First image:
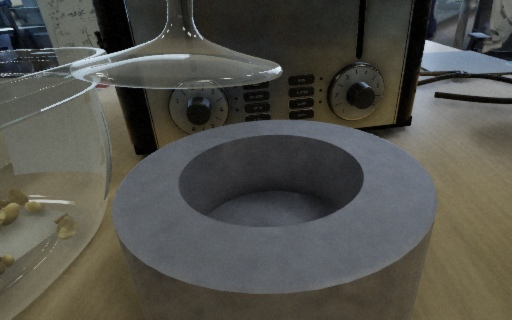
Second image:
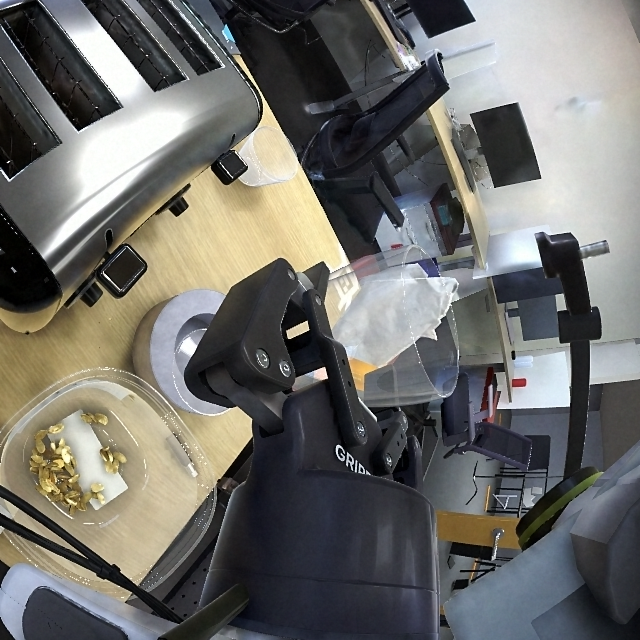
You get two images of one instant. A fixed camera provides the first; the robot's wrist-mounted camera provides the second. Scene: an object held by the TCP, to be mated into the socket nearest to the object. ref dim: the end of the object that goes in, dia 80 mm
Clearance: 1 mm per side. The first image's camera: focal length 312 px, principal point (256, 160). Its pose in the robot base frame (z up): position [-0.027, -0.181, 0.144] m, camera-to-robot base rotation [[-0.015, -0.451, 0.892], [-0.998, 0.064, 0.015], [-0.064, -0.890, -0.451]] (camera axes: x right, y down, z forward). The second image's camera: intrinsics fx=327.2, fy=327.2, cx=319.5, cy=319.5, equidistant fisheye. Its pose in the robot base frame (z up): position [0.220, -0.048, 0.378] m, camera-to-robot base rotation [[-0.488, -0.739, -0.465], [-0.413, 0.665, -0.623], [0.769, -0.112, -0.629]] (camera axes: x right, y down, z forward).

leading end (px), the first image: (183, 71)
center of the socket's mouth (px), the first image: (269, 169)
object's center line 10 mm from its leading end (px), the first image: (181, 44)
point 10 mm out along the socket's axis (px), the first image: (268, 149)
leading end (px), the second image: (210, 372)
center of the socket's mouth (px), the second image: (208, 351)
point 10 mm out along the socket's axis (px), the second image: (213, 351)
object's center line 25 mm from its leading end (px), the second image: (226, 369)
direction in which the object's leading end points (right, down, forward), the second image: [-0.77, 0.22, 0.60]
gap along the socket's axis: 0.0453 m
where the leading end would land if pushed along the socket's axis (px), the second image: (188, 371)
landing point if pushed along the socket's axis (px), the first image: (199, 169)

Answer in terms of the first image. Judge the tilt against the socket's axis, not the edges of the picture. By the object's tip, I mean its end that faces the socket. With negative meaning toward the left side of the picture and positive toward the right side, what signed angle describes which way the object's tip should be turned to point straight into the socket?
+6°

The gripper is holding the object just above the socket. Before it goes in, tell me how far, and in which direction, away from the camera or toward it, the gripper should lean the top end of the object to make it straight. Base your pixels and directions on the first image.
3 degrees, toward the camera

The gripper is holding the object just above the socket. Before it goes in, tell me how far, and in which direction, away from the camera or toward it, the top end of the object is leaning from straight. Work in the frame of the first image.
3 degrees, away from the camera

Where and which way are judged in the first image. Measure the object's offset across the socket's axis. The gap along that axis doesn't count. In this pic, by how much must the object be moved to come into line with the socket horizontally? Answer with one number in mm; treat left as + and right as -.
-32.0 mm

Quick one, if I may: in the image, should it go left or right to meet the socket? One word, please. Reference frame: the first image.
right

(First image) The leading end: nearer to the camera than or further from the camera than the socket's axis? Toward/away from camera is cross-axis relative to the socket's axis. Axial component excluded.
further

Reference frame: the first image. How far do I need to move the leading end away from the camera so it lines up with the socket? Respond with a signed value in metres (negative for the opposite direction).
-0.0075
